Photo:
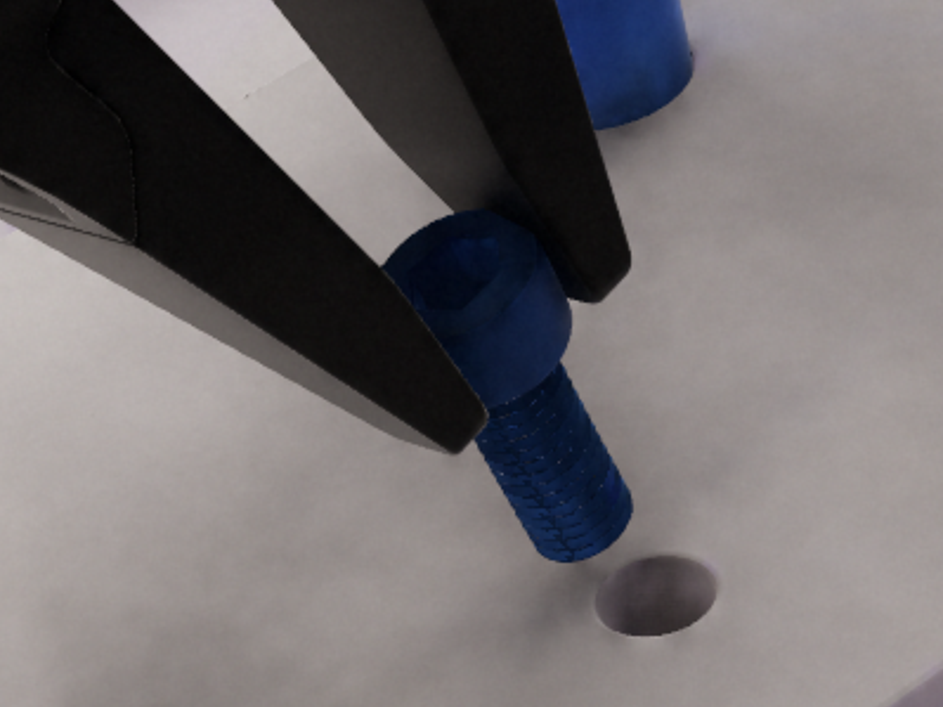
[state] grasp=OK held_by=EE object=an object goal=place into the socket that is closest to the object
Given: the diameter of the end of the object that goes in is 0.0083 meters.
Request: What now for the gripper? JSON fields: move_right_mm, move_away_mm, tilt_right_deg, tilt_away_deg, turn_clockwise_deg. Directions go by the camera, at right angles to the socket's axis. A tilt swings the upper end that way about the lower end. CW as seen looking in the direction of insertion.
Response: {"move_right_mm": 4.2, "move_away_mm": -4.8, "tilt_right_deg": 11, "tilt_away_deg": 8, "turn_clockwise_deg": 0}

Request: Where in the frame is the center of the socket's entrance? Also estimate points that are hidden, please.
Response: [655, 594]

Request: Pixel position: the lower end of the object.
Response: [584, 522]

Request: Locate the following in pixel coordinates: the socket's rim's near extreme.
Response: [663, 631]

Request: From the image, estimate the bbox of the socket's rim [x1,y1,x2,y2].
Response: [596, 555, 714, 633]

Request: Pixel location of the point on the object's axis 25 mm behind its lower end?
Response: [466, 301]

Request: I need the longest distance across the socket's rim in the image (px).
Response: 121 px

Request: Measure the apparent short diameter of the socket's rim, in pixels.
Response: 76 px

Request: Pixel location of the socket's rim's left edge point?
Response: [595, 606]

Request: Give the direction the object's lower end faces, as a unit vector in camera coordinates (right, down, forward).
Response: [0.37, 0.64, 0.67]

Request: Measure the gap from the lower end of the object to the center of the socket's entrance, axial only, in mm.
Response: 4 mm

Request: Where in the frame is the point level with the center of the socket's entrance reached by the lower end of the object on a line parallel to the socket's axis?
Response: [593, 566]
